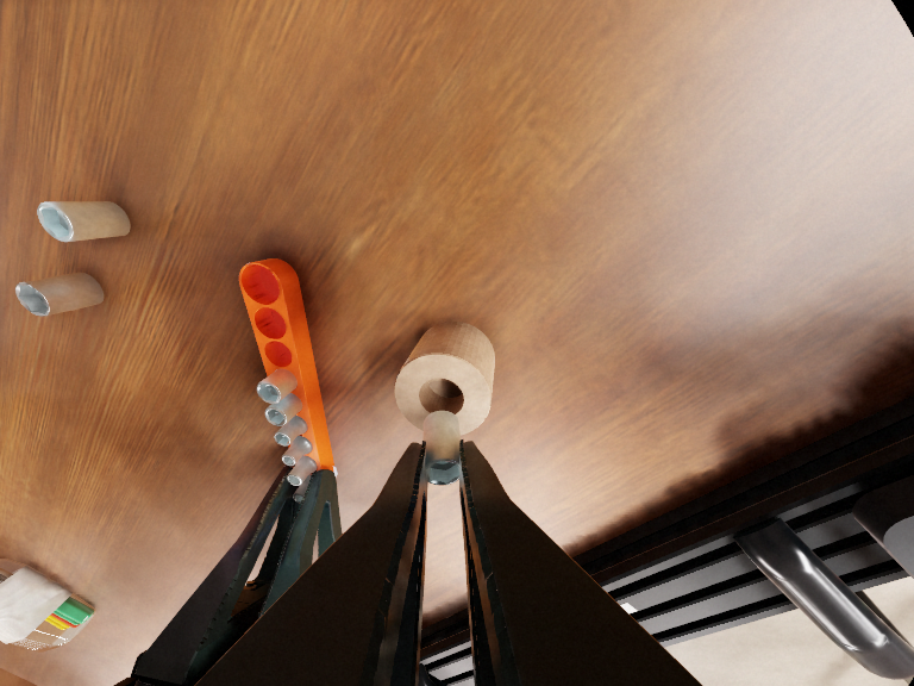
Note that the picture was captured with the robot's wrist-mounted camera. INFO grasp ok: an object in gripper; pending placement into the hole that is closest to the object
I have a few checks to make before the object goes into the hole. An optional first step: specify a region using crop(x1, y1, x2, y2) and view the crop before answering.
crop(370, 340, 540, 510)
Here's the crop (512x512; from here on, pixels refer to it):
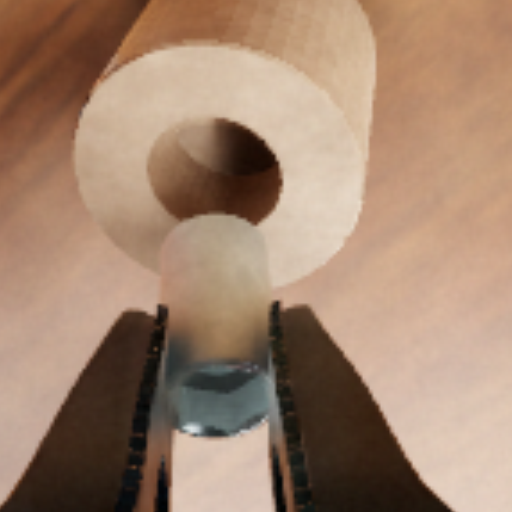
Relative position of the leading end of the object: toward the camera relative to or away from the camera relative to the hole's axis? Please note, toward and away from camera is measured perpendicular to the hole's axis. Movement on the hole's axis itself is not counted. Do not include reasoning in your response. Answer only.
Away
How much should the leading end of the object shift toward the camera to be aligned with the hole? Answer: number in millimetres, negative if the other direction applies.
7.5
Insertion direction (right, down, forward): [0.15, -0.41, 0.90]
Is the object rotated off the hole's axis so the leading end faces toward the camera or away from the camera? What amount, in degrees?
Toward, 3°
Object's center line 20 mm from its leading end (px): (220, 398)
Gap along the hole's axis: 3.3 mm
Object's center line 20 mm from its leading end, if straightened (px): (173, 379)
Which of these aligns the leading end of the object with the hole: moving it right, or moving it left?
Left
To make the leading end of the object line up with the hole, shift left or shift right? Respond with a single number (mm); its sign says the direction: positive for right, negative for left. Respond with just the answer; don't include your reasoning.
-2.7
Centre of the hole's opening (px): (214, 176)
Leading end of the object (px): (213, 250)
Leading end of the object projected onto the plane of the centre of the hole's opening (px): (219, 232)
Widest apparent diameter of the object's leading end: 107 px
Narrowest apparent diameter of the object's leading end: 77 px
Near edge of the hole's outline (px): (232, 120)
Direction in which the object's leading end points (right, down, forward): [-0.07, -0.51, 0.86]
